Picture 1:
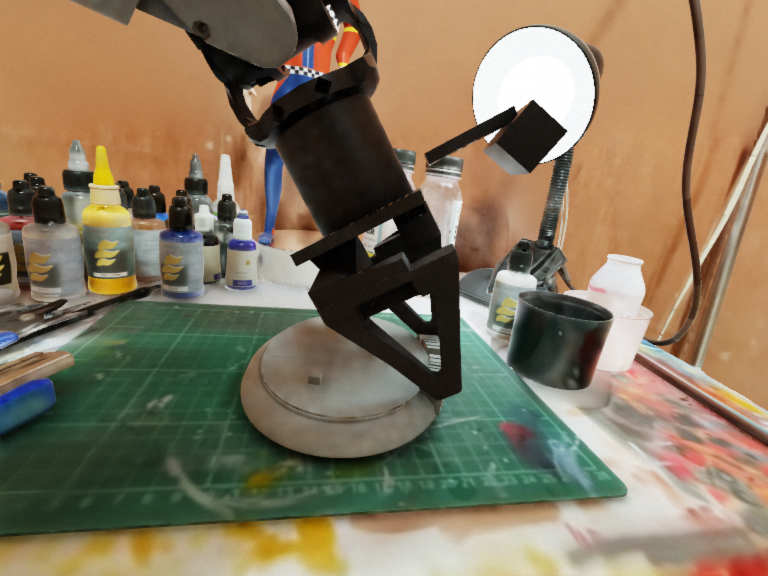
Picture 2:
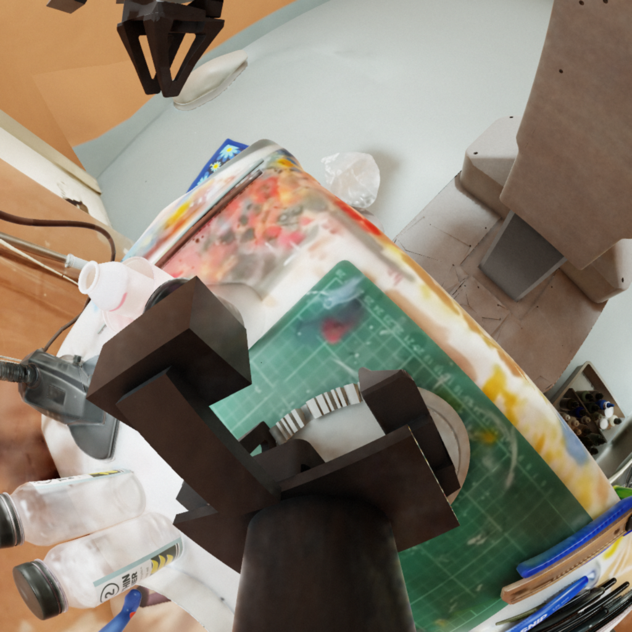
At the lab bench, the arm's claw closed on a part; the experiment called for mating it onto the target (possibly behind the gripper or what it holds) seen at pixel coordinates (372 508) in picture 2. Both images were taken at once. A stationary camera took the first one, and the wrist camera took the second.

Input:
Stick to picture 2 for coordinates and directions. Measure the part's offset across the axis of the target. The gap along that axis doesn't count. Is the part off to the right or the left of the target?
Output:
It's off to the left.
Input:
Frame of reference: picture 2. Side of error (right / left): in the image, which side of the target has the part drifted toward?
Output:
Left
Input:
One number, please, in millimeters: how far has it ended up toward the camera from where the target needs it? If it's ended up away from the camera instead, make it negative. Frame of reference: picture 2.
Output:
+23 mm
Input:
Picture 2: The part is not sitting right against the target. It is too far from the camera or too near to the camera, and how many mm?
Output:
Too near to the camera, by 23 mm.
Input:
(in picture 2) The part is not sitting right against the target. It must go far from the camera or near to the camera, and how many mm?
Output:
Far from the camera, by 23 mm.
